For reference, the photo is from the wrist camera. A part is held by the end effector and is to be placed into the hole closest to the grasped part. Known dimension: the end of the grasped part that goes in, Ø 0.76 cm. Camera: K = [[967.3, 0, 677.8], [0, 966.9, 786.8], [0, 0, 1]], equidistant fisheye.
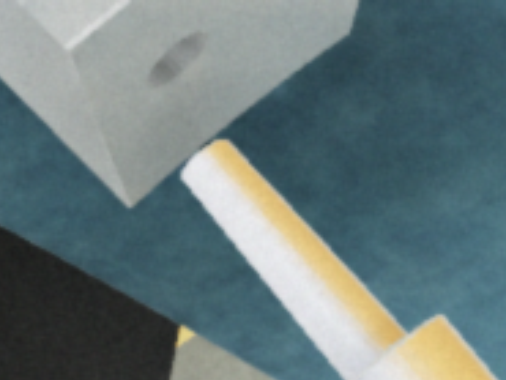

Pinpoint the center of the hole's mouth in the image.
(177, 59)
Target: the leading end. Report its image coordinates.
(204, 158)
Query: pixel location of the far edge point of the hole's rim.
(185, 69)
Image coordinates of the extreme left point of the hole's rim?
(148, 86)
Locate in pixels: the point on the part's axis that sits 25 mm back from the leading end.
(350, 326)
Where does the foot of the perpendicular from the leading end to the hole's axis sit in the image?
(249, 131)
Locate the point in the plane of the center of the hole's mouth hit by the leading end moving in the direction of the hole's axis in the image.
(130, 84)
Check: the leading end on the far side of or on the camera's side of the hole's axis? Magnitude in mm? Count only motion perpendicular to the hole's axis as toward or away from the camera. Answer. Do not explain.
Camera's side, 4.3 mm
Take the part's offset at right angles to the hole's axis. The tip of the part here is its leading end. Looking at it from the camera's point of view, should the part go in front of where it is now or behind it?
behind
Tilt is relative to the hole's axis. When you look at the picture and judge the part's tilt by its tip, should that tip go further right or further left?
The tip should go further left.
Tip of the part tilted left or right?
Right
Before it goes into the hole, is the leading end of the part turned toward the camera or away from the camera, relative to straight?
away
